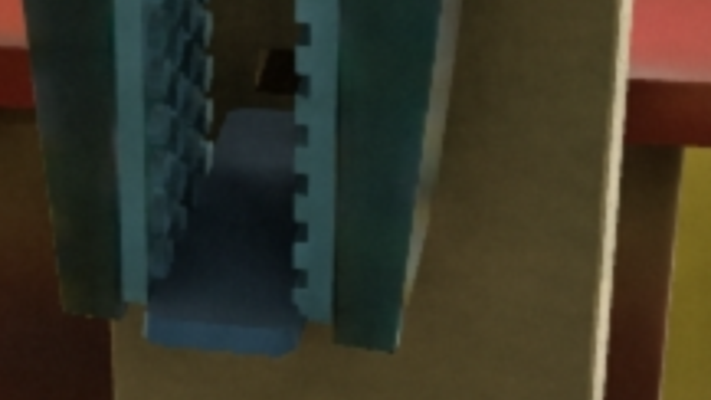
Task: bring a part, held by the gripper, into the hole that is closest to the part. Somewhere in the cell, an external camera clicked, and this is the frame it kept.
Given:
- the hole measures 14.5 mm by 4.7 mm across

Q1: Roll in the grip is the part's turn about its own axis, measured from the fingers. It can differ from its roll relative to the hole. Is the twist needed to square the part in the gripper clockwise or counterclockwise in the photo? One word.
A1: clockwise

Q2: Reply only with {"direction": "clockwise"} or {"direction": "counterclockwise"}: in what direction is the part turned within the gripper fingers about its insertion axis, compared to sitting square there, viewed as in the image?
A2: {"direction": "counterclockwise"}

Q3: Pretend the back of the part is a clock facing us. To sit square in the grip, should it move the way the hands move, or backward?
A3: It should move the way the hands move, 3°.

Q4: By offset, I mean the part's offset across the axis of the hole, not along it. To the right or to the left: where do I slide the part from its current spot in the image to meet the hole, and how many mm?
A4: To the right, 2 mm

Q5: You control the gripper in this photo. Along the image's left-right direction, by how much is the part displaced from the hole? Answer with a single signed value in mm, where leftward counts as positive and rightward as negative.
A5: +2 mm

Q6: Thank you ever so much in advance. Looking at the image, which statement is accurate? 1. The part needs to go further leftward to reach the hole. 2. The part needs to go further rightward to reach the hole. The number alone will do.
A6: 2

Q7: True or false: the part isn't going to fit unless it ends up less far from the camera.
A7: True

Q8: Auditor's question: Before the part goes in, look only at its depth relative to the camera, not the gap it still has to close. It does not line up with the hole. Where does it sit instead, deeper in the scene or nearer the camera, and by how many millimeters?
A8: Deeper in the scene, 3 mm

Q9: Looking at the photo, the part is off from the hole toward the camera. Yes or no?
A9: No

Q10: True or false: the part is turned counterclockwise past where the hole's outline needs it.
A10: True

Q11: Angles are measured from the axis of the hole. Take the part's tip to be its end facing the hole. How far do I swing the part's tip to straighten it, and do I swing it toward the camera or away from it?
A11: 2°, toward the camera

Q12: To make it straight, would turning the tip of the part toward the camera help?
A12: Yes
